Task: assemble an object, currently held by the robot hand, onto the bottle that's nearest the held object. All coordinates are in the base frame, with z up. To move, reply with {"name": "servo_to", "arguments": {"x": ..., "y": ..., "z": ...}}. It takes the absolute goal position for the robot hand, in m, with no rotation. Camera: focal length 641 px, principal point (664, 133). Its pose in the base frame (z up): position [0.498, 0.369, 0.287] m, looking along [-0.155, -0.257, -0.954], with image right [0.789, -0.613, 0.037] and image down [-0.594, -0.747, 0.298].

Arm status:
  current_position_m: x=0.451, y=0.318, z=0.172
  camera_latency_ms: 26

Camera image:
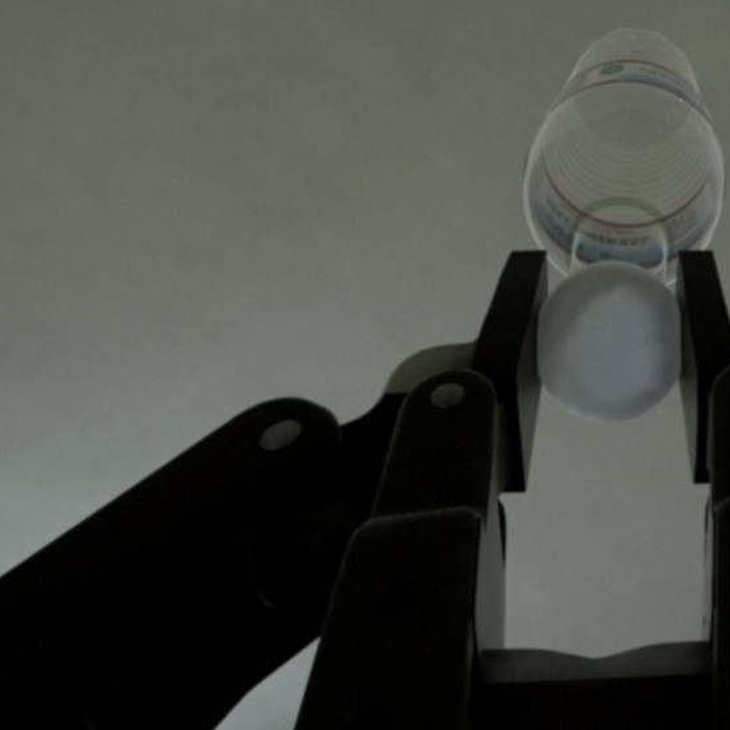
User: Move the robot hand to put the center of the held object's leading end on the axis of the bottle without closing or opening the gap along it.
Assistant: {"name": "servo_to", "arguments": {"x": 0.452, "y": 0.318, "z": 0.172}}
